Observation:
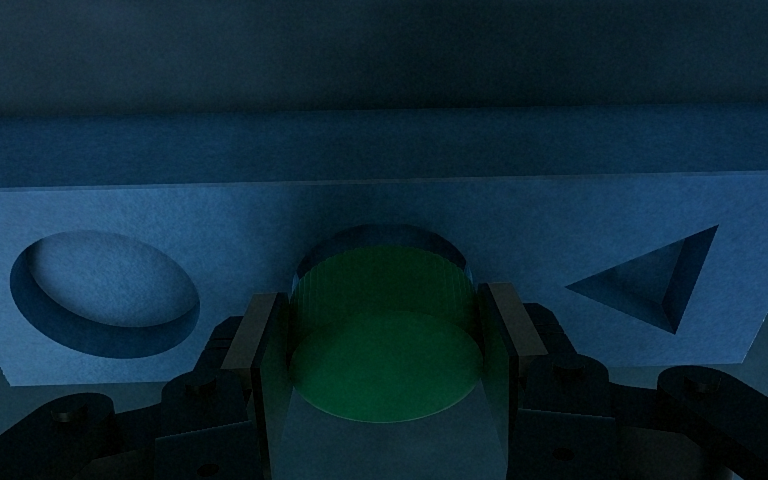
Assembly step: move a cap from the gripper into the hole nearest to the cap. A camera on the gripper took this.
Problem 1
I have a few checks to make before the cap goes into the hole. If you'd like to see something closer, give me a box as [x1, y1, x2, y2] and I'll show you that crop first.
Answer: [160, 150, 480, 470]
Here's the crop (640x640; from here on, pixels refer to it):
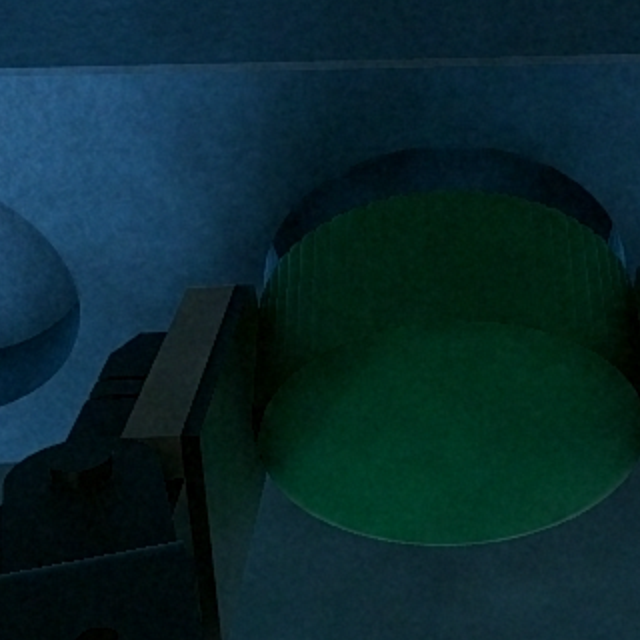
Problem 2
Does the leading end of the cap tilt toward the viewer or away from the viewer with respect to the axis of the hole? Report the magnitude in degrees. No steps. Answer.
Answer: 4.3° toward
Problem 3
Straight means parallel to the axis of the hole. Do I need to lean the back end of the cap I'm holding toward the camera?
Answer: Yes.
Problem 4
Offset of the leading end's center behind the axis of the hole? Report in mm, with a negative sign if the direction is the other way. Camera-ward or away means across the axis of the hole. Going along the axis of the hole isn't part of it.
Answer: -4
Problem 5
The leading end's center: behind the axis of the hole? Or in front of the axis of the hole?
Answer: in front
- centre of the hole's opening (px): (445, 284)
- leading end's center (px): (447, 320)
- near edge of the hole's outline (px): (437, 145)
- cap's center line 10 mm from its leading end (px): (450, 393)
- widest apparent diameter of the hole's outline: 360 px
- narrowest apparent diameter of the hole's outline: 256 px
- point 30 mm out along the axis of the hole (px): (457, 490)
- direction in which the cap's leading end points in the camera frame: [-0.04, -0.71, 0.70]
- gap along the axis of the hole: 10 mm
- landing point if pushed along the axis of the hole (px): (444, 258)
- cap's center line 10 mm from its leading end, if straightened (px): (451, 389)
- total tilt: 4.3°
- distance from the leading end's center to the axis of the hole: 4 mm
